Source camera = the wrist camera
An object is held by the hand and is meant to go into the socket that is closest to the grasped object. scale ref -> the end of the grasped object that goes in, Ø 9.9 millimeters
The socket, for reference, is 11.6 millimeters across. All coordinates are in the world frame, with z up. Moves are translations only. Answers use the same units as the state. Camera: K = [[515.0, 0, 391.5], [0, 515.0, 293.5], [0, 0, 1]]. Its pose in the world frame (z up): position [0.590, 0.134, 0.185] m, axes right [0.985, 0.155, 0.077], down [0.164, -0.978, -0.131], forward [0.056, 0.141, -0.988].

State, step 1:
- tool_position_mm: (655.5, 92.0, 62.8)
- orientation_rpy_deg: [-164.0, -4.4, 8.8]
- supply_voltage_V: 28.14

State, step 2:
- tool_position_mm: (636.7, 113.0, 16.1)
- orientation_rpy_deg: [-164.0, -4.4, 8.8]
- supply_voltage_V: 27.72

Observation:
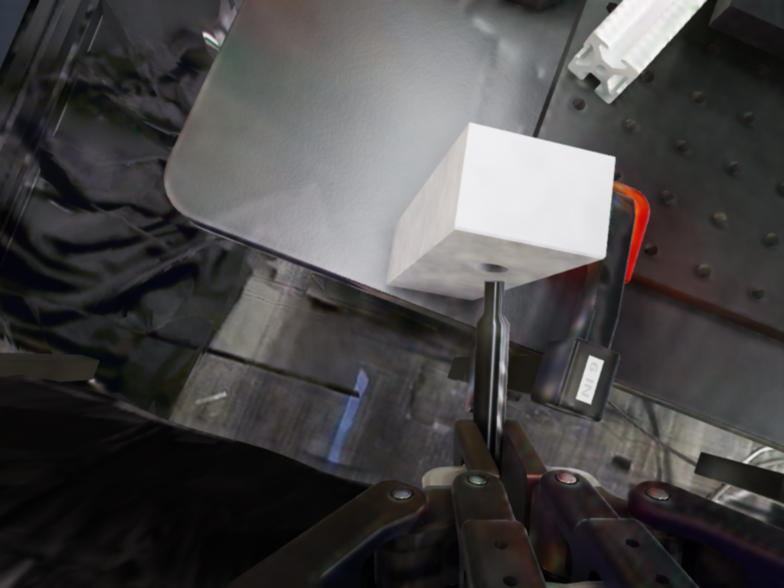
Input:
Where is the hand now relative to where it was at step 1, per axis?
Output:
(-18.8, 21.0, -46.7)
